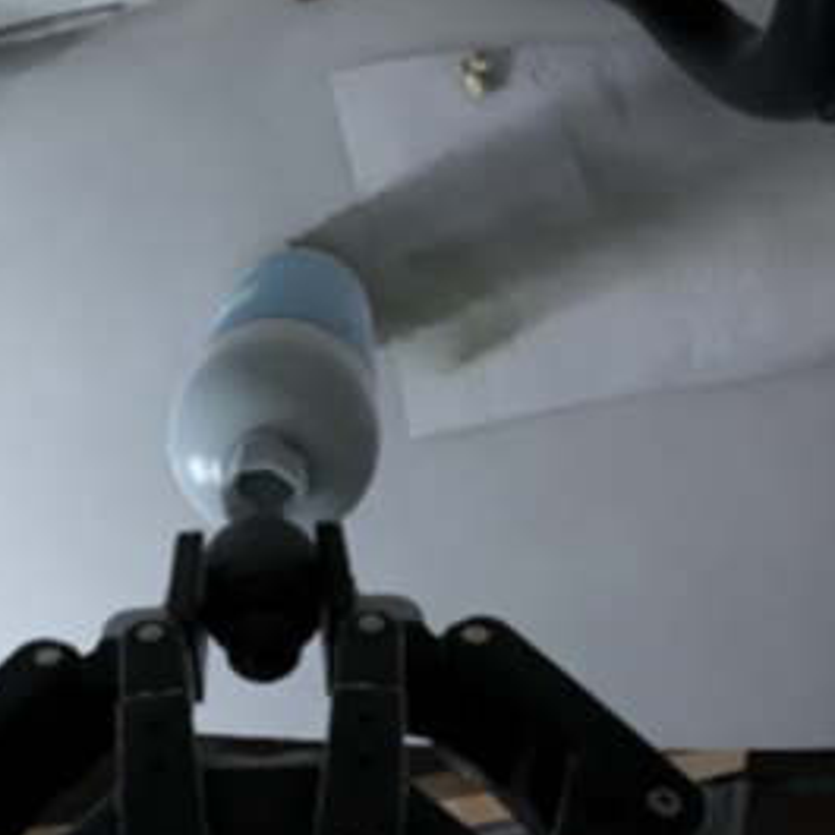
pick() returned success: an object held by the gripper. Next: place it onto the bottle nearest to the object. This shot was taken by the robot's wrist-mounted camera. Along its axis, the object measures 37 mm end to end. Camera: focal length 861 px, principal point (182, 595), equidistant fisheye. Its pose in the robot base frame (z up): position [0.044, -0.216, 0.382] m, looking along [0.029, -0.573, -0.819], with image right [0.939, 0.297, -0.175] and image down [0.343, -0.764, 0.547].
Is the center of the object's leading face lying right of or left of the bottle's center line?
right

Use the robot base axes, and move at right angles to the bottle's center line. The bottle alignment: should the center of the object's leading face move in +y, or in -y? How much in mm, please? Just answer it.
+y, 3.5 mm

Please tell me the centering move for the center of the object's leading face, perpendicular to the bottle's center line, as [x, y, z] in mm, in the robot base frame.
[-3.7, 3.5, 0.0]

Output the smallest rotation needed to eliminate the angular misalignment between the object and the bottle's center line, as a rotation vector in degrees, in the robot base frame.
[1, -6, 0]

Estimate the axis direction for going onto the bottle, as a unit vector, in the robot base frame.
[0.00, 0.00, -1.00]

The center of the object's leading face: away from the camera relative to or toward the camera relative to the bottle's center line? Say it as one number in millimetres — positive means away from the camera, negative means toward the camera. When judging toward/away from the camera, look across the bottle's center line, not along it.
+4.1

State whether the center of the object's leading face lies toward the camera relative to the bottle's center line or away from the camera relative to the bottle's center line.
away

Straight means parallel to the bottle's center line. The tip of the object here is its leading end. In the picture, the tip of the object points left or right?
left

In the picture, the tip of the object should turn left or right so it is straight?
right

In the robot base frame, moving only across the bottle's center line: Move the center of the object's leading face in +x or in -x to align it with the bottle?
-x
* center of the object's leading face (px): (261, 563)
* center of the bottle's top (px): (261, 501)
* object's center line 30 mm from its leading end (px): (263, 640)
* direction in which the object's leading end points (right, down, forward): [0.06, -0.56, 0.83]
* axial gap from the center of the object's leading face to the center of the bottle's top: 23.1 mm
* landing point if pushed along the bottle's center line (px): (270, 517)
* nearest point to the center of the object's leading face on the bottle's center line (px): (251, 546)
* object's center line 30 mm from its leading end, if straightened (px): (247, 637)
